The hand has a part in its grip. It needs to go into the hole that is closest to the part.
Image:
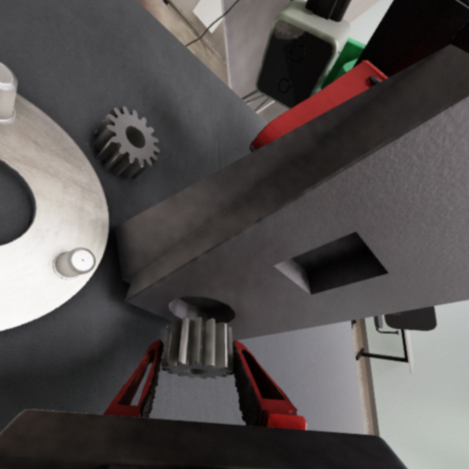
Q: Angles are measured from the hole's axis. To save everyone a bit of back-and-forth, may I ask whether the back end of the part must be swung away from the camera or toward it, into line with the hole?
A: Away
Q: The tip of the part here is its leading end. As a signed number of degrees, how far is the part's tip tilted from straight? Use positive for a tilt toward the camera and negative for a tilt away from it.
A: -2°
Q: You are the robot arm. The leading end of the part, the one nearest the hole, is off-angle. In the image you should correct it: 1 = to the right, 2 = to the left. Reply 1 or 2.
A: 1
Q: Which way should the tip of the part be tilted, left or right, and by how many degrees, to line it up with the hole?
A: Right, 5 degrees
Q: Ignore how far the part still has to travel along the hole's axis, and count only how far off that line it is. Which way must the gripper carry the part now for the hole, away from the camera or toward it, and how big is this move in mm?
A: Toward the camera, 7.4 mm.
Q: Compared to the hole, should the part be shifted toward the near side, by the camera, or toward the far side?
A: Toward the near side, 7.4 mm.
